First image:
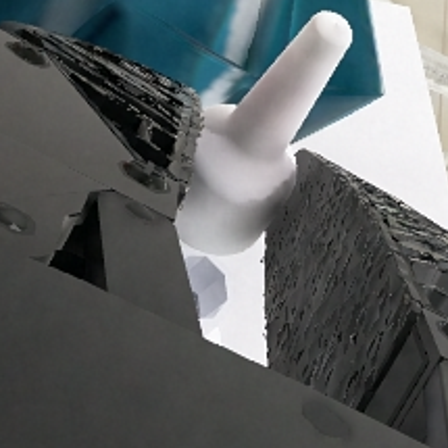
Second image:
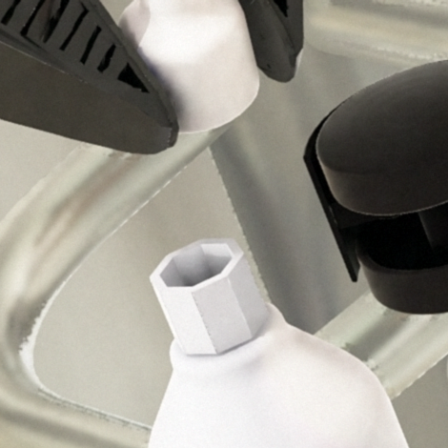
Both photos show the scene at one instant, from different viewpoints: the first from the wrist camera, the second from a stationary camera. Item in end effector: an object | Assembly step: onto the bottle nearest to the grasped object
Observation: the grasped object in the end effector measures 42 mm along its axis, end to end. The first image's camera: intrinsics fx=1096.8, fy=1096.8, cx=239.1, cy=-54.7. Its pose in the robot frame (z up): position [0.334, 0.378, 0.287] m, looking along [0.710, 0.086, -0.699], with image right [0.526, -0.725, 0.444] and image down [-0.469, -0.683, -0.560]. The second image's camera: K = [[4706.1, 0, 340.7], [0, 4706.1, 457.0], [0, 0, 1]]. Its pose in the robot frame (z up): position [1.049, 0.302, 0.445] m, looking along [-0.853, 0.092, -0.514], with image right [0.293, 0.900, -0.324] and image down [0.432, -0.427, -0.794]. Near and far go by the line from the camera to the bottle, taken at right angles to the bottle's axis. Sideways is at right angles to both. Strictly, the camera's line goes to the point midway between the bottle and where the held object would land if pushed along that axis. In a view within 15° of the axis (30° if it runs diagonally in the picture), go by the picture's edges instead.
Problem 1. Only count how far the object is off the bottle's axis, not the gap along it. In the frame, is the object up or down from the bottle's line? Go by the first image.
It's up from the line in the frame.
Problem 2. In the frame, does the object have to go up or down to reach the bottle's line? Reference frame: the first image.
It has to go down in the frame.
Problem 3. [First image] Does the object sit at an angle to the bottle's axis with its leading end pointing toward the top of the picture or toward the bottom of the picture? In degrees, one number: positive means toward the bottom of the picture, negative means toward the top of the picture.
8.4
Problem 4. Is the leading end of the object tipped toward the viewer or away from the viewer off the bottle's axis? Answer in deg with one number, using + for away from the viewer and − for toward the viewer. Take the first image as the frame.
-9.4
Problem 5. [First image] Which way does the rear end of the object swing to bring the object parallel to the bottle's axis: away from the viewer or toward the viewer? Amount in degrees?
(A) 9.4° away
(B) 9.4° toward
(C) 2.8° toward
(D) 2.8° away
B
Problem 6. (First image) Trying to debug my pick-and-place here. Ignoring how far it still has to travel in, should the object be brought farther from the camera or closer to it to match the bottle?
Farther
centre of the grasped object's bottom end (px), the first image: (204, 205)
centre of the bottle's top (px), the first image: (198, 286)
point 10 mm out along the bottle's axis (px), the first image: (223, 266)
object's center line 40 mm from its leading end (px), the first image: (327, 35)
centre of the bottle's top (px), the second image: (196, 265)
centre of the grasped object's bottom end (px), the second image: (195, 97)
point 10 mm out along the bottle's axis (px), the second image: (173, 209)
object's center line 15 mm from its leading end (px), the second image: (177, 13)
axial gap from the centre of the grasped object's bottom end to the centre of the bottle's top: 23.6 mm
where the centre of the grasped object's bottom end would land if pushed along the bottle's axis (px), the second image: (249, 229)
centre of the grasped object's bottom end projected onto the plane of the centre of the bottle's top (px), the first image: (147, 259)
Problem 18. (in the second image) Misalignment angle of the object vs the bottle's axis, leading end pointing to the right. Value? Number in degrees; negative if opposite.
-8.1
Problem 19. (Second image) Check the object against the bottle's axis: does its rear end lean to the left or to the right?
right
